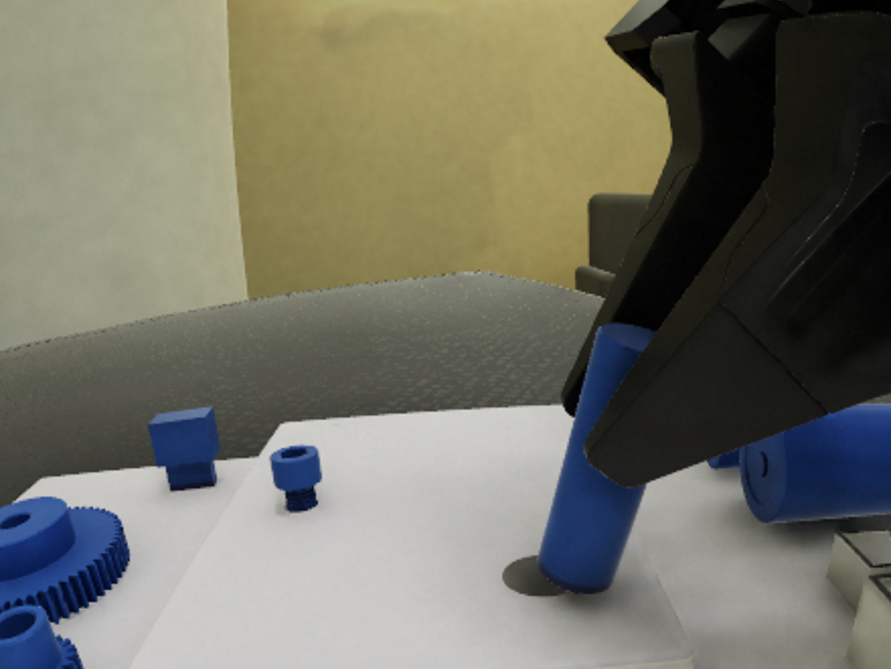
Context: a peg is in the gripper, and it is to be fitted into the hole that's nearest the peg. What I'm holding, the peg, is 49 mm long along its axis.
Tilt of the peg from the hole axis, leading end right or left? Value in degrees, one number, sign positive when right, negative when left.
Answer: -13
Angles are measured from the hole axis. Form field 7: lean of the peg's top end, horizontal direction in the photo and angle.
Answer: Right, 13°
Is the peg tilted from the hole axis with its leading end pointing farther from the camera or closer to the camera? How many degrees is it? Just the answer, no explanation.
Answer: 6° farther
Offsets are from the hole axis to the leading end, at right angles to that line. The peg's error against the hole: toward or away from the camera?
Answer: Toward
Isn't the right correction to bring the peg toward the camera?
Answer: No
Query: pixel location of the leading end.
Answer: (575, 570)
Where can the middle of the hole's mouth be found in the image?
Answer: (543, 574)
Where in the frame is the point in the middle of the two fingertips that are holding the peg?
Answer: (595, 450)
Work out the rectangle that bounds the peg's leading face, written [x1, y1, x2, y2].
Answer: [536, 546, 613, 595]
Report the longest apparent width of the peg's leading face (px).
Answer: 80
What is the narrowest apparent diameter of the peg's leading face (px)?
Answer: 46
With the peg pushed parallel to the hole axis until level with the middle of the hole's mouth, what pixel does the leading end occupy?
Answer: (575, 585)
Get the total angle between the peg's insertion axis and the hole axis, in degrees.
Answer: 14
